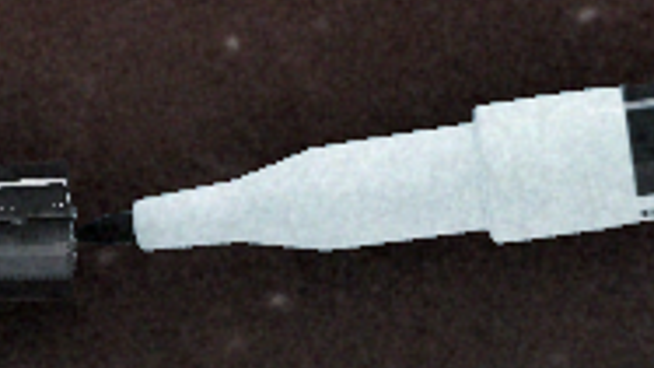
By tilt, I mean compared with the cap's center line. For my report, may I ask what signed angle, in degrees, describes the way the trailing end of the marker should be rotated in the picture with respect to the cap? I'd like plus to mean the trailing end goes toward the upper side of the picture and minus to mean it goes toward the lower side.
-5°

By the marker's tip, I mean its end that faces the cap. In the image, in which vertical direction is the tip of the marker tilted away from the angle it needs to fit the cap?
Down

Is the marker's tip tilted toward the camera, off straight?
No.

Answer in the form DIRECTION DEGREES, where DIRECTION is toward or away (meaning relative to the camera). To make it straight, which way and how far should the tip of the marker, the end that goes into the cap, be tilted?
toward 9
